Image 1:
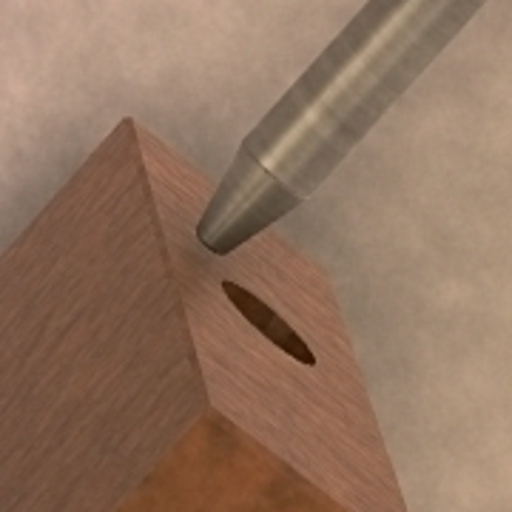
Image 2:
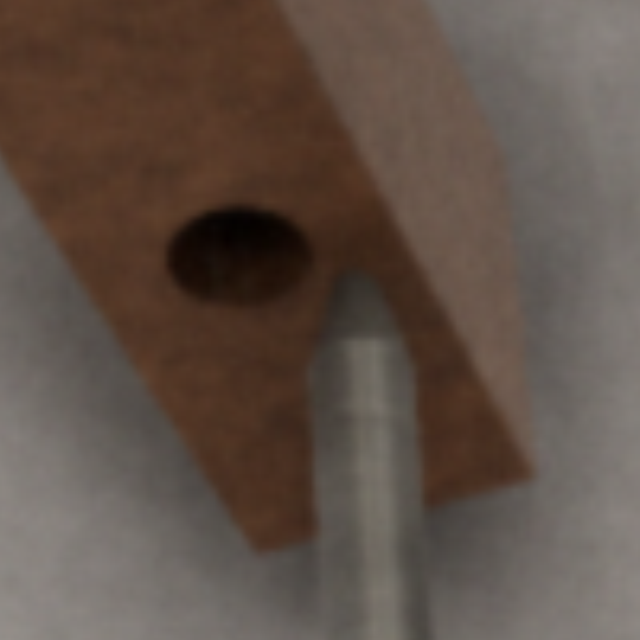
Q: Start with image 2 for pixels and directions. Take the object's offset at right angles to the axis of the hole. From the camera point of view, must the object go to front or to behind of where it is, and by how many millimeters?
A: To front, 2 mm
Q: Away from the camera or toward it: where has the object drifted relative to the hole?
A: Away from it
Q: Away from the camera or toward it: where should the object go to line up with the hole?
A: Toward it
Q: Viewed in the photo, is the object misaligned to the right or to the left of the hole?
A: Right
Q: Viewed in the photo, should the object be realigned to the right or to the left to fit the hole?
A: Left
